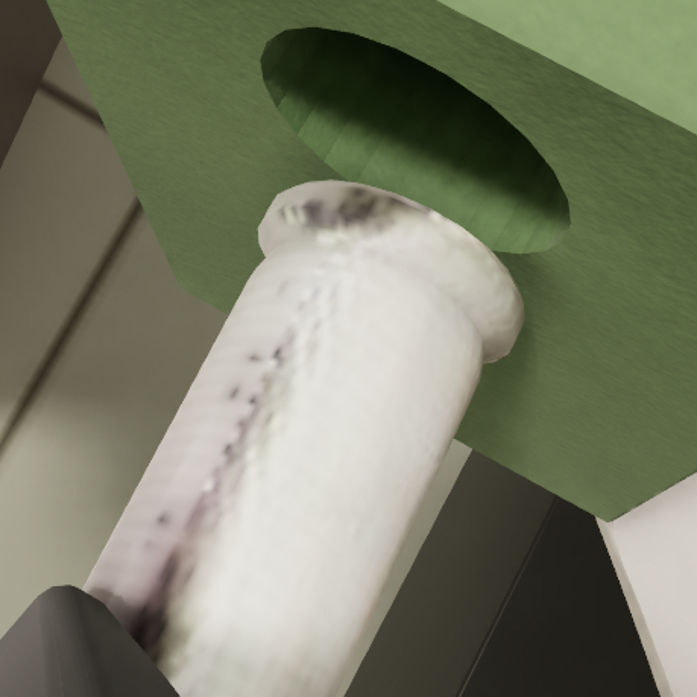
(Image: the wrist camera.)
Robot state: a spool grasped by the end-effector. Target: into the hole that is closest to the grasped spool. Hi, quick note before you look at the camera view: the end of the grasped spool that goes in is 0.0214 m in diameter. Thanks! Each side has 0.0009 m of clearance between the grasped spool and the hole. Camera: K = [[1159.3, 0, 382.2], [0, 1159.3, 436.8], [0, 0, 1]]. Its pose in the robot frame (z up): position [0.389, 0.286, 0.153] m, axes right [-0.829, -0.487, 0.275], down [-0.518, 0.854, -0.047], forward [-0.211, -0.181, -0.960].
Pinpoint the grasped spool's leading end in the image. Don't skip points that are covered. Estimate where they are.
(400, 259)
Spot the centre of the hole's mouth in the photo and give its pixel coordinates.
(412, 151)
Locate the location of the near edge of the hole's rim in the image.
(451, 77)
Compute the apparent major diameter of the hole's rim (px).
357 px
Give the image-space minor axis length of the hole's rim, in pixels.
144 px
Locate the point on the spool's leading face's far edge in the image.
(372, 304)
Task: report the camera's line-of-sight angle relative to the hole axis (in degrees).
67°
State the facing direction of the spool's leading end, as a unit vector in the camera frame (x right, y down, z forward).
[0.40, -0.87, 0.28]
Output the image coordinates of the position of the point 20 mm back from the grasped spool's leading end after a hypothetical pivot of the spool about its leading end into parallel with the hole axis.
(270, 481)
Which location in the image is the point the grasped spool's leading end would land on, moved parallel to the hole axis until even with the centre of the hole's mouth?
(415, 233)
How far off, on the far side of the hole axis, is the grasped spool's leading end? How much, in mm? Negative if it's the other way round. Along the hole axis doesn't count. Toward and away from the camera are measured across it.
+13
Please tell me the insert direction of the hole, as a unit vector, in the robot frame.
[0.00, -1.00, 0.00]
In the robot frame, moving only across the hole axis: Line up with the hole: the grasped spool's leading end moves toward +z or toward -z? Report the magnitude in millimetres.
+z, 13 mm
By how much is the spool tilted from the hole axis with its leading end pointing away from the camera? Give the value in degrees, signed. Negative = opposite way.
+6
